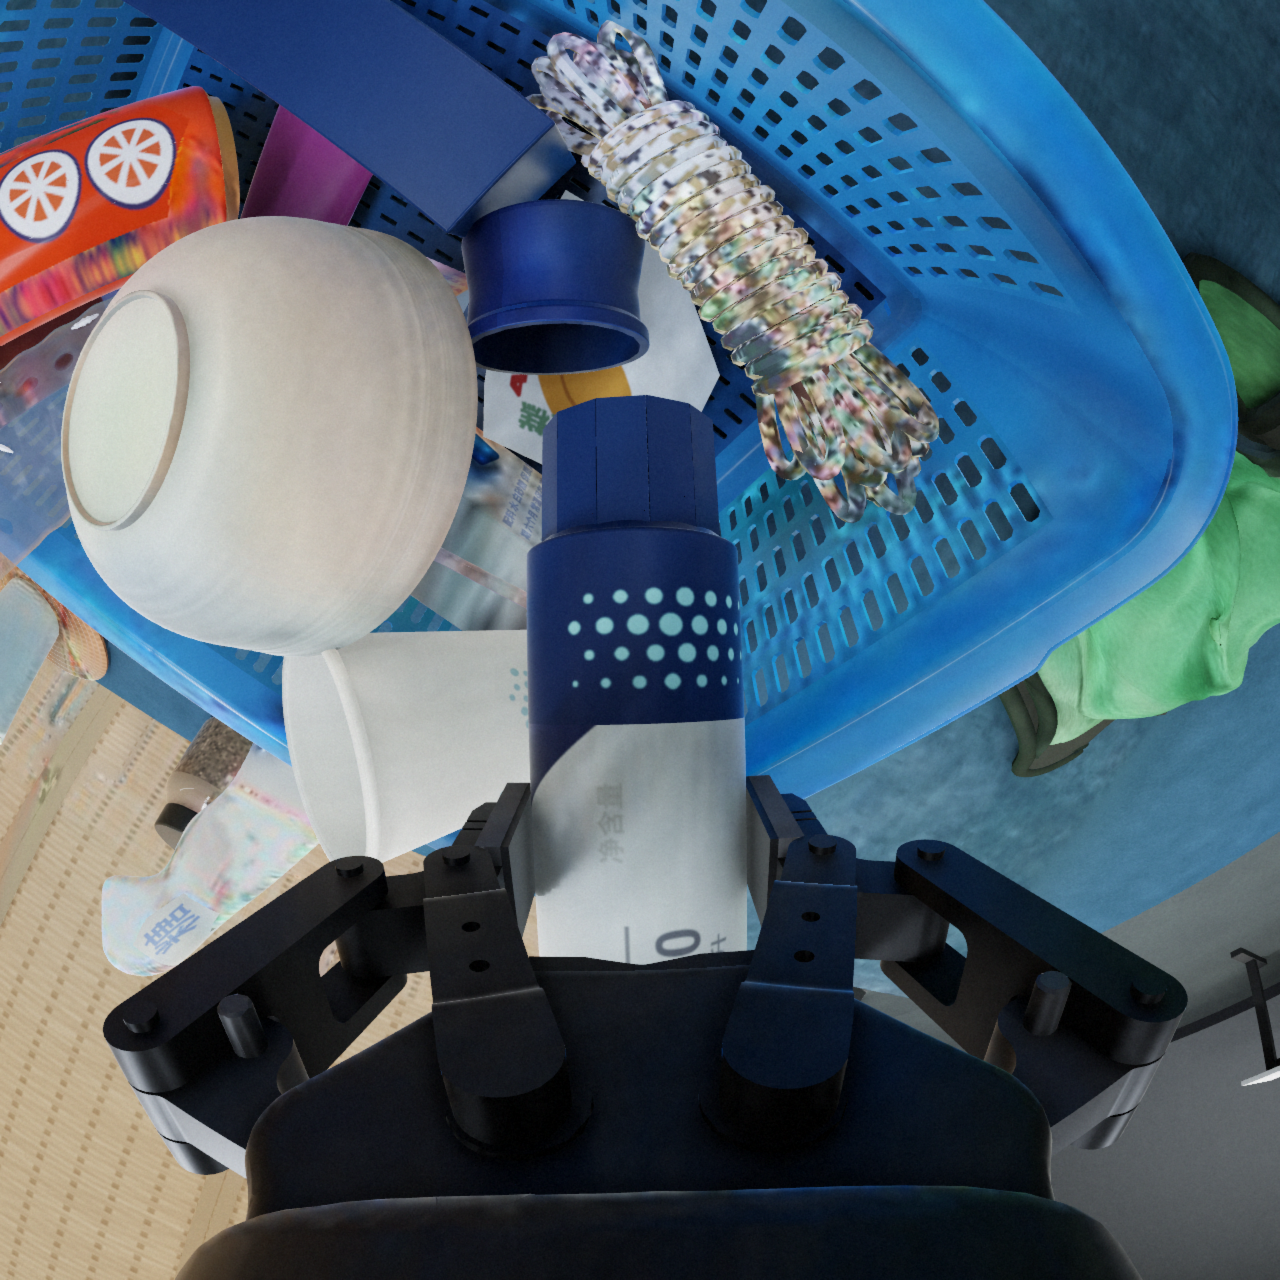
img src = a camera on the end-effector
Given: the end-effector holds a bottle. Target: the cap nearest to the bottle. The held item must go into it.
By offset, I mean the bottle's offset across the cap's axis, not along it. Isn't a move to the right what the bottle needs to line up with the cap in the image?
No
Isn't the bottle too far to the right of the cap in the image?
Yes
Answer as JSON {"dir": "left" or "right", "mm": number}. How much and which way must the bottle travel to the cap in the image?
{"dir": "left", "mm": 18.0}
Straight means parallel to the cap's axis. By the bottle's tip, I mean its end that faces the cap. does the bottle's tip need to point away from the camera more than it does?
no
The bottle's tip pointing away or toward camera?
away
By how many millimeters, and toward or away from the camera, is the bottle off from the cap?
2.4 mm toward the camera.
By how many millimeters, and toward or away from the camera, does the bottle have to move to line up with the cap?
2.4 mm away from the camera.
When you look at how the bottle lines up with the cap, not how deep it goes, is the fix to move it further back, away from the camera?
Yes
